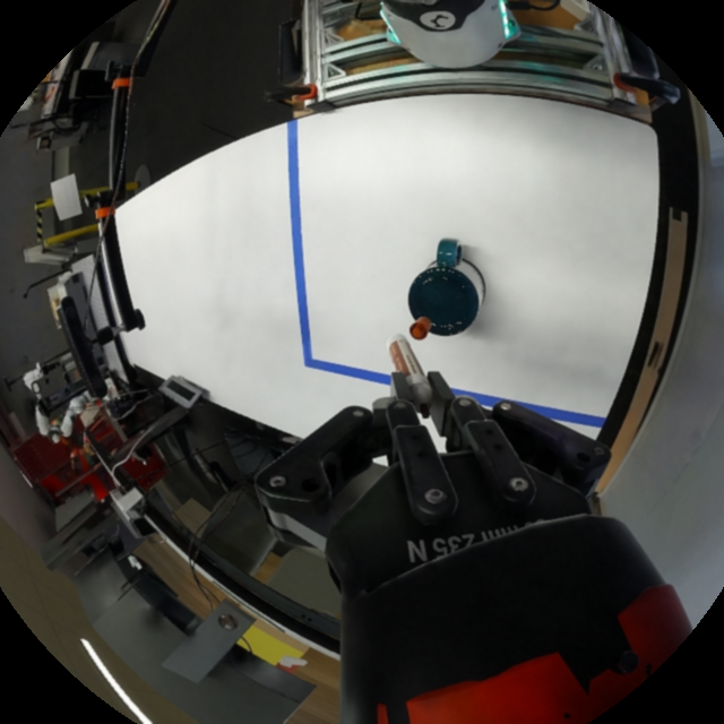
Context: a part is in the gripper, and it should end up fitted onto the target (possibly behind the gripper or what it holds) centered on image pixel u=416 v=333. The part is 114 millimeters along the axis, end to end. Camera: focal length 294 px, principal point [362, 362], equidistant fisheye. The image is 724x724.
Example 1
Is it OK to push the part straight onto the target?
Not yet. Tilt the part's back end 26° left and 7° down in the image, pivoting on its leading end. Shift the part 7.7 mm right and 2.4 mm down in the image. Then guide it straight on.

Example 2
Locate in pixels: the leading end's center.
[397, 343]

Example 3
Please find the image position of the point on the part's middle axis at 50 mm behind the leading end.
[406, 366]

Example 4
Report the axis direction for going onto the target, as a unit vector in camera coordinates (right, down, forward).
[0.43, -0.44, 0.79]

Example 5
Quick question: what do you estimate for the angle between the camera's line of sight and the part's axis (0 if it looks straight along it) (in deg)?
20°

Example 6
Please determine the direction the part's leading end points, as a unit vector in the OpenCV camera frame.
[-0.02, -0.37, 0.93]

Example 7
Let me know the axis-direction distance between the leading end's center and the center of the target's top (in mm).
33.9 mm

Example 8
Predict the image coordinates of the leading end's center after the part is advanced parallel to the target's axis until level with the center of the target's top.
[409, 329]
